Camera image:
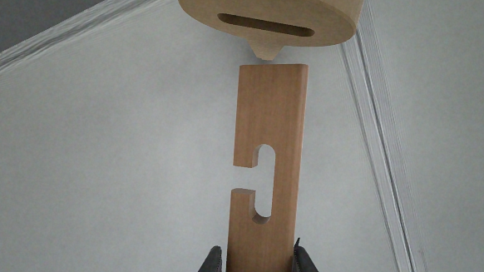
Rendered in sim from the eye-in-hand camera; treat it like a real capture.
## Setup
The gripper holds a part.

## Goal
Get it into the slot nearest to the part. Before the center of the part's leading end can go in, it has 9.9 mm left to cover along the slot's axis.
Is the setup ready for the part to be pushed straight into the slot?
Not yet. Tilt the part's tail end 6.3° left and 10.2° away from the camera, pivoting on its leading end. Twist it 16.0° clockwise, as seen from its tail end. Move the part 5.1 mm left and 17.9 mm toward the camera. Then guide it straight in.
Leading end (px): (273,67)
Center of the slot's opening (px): (265,25)
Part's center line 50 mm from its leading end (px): (263,190)
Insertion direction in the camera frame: [0.17, -0.96, -0.24]
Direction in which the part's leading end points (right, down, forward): [0.07, -1.00, -0.06]
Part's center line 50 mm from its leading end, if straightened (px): (251,182)
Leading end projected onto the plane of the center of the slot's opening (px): (278,40)
